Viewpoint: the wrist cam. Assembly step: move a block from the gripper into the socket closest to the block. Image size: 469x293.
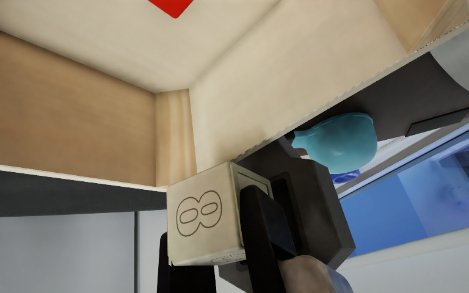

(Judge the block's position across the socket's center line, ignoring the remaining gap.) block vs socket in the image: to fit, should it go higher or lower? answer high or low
high
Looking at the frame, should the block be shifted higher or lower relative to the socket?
Higher
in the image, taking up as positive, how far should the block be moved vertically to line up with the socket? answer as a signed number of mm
+1 mm
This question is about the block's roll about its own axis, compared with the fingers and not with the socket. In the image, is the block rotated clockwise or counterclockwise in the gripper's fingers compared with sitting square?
clockwise
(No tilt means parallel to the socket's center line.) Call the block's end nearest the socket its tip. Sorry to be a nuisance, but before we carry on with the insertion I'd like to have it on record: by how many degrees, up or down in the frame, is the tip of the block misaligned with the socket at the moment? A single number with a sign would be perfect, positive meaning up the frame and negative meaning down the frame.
-3°
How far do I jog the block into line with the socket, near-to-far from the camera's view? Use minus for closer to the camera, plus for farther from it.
+2 mm
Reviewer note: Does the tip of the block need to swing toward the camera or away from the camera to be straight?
The tip needs to swing 7° toward the camera.
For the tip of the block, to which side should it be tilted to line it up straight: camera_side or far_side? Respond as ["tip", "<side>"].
["tip", "camera_side"]
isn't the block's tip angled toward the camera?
no
